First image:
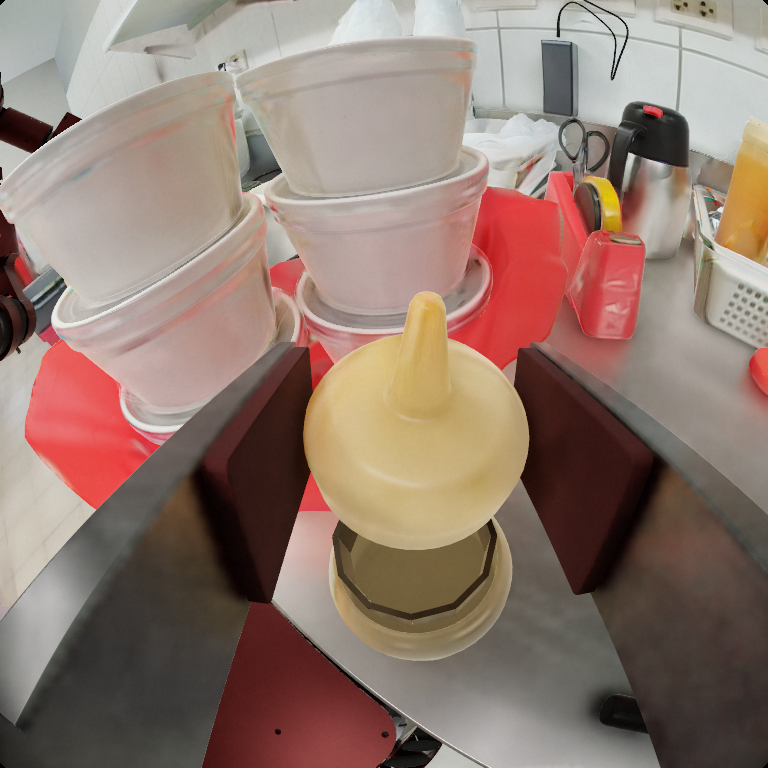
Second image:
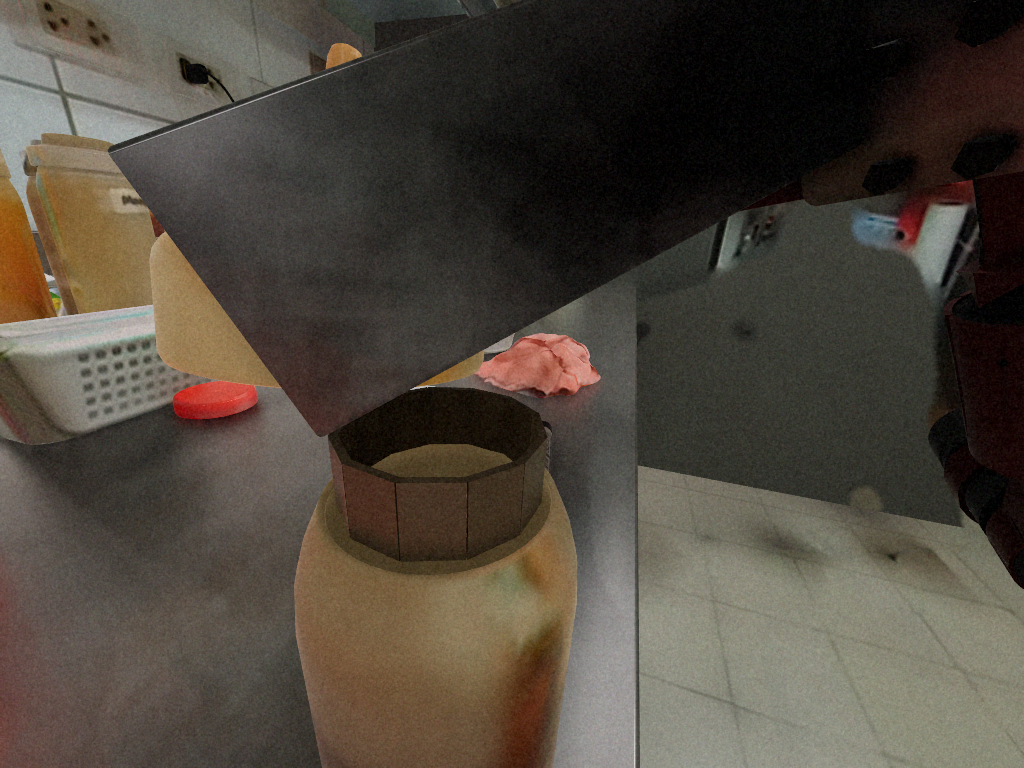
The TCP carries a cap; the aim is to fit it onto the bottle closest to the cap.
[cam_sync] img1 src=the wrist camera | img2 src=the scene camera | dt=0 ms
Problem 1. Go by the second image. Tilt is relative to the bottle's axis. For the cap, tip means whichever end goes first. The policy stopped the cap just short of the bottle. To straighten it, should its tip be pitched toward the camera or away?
Its tip should be pitched away from the camera.
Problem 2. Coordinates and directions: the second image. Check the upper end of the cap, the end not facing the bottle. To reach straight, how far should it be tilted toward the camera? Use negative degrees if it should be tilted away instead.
7.2°
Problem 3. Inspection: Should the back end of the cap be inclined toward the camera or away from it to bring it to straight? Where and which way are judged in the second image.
The back end should be inclined 7.2° toward the camera.
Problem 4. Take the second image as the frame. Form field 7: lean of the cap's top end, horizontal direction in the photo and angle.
Right, 4.8°
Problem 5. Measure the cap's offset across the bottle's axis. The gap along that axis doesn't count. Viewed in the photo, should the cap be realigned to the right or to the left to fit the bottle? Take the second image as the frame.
Right
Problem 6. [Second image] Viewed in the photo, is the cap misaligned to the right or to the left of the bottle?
Left
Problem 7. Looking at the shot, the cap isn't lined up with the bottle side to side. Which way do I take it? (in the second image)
Right
